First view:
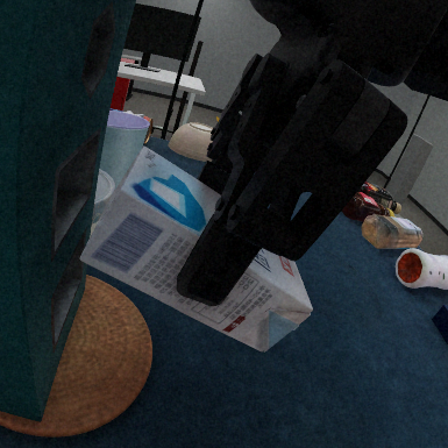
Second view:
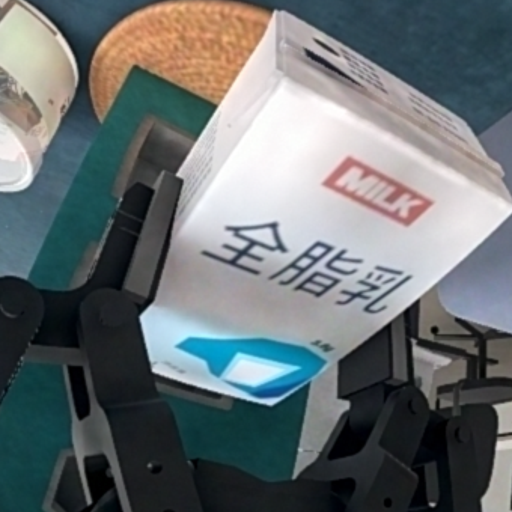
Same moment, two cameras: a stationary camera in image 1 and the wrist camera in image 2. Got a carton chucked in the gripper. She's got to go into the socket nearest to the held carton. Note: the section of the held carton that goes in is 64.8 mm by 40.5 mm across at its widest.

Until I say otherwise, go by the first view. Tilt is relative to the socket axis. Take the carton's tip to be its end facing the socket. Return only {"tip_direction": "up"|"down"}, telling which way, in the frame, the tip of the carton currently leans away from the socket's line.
{"tip_direction": "up"}
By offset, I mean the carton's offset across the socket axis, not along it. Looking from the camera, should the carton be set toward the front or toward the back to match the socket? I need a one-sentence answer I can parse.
It should be set toward the back.
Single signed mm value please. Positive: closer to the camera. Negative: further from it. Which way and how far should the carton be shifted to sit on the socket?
-8.8
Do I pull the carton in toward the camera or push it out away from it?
Push it out away from the camera, 8.8 mm.
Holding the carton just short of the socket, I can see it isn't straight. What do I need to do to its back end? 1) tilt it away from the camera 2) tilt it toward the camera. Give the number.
2
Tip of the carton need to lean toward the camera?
No
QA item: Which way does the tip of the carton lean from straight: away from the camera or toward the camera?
The tip leans 8° toward the camera.
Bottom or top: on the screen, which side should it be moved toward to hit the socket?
top
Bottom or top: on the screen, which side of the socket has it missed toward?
bottom
